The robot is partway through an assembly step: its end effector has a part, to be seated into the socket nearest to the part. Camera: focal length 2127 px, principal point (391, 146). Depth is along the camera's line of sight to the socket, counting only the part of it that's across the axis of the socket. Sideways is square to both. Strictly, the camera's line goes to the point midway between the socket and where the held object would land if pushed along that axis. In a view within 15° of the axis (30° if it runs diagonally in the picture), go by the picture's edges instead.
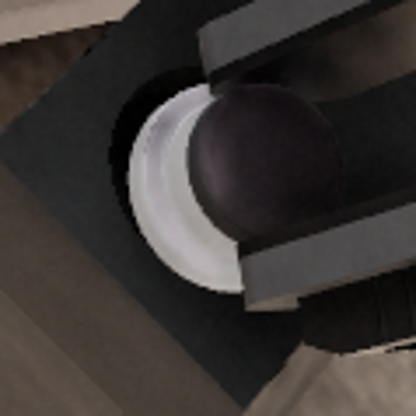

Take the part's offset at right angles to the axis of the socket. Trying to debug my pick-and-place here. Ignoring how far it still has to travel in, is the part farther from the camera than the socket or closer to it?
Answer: Closer
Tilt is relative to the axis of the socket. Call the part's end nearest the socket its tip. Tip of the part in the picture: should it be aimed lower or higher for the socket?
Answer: lower
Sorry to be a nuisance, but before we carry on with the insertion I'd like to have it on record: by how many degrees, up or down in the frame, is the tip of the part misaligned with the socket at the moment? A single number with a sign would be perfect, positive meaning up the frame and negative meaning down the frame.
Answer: +4.4°
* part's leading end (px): (219, 192)
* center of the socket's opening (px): (215, 172)
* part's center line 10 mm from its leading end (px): (263, 168)
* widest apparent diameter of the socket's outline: 228 px
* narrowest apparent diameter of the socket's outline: 190 px
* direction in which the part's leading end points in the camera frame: [-0.54, 0.27, 0.80]
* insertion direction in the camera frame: [-0.50, 0.34, 0.79]
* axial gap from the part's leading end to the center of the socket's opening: 4.3 mm
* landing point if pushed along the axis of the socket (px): (202, 204)
